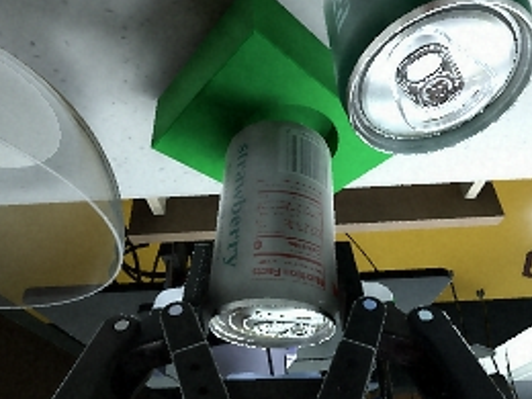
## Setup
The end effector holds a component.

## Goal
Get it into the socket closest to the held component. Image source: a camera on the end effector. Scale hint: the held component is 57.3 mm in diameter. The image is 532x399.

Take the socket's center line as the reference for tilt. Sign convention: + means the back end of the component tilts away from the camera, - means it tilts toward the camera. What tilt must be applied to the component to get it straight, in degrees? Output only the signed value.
+2
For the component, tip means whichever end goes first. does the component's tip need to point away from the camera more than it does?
no
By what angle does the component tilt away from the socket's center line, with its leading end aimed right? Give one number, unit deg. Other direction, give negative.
4
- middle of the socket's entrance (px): [286, 146]
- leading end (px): [278, 150]
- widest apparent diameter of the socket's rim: 104 px
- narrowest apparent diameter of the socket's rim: 75 px
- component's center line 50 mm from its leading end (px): [276, 223]
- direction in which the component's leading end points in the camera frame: [0.03, -0.86, 0.51]
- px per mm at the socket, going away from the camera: 1.3
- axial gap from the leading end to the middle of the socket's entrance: 3.6 mm
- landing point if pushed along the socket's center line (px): [278, 145]
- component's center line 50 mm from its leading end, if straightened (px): [283, 225]
